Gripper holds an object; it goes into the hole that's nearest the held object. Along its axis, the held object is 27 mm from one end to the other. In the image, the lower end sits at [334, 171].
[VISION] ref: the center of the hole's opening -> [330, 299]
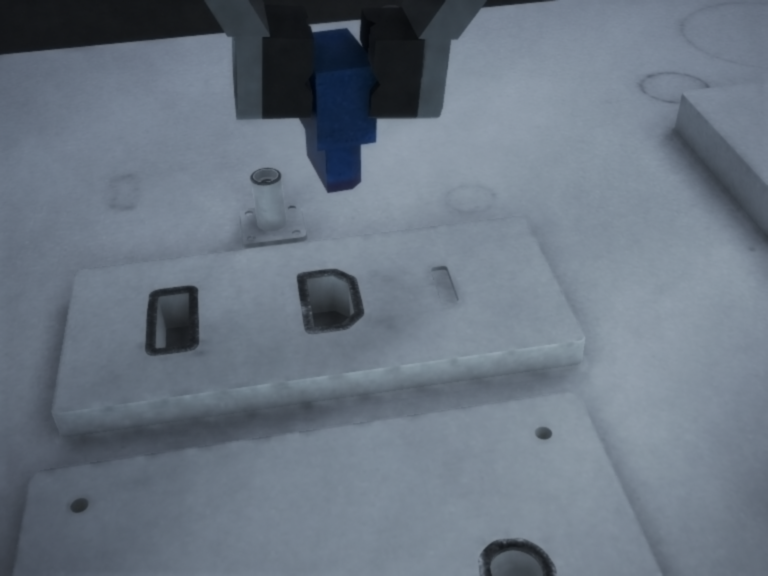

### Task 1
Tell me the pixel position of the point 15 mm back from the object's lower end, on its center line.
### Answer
[331, 107]
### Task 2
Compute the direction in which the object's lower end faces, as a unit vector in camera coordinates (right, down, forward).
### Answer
[0.01, 0.80, 0.60]
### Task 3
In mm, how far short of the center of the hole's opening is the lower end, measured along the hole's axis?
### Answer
34 mm
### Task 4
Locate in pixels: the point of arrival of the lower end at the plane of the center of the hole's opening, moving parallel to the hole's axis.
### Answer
[344, 291]
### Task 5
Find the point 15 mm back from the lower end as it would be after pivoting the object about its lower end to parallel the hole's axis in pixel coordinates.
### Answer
[330, 108]
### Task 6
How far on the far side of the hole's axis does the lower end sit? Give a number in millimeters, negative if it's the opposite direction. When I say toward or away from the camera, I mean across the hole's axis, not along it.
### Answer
2
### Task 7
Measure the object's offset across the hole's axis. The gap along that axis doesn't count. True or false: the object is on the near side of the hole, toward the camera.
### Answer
False
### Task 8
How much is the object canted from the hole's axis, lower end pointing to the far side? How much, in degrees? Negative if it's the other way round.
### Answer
-2
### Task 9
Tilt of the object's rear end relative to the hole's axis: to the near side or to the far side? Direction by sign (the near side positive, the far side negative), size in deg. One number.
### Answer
-2
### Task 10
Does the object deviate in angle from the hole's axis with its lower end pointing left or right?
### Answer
left
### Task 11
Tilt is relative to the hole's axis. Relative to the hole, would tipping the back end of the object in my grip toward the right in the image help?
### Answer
No
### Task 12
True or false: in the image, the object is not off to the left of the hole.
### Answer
True
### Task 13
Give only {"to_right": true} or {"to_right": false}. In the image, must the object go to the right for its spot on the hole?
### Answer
{"to_right": false}
